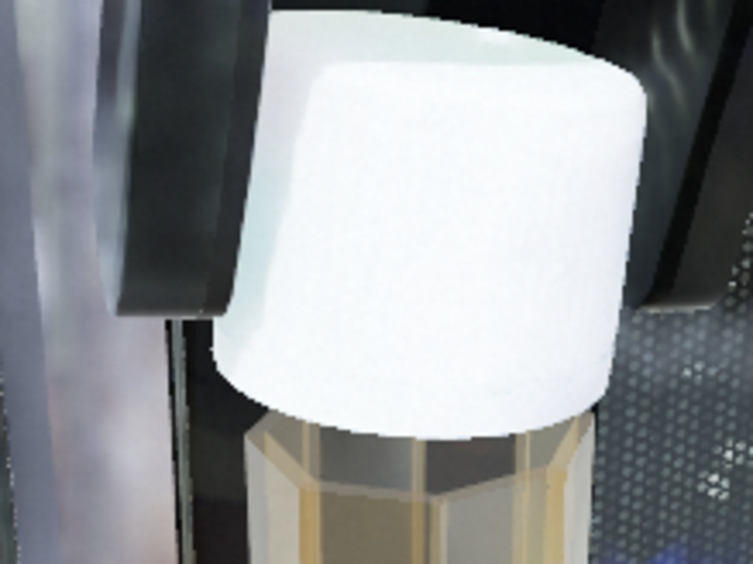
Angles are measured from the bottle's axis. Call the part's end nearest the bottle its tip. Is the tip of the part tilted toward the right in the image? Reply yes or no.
no
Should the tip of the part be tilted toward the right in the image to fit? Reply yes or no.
yes
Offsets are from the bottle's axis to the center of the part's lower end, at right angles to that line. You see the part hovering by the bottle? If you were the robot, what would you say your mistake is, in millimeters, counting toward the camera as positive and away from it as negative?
-4 mm
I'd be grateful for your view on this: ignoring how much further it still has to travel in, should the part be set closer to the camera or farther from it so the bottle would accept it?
closer
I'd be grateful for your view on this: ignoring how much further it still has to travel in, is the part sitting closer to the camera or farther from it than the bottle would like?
farther
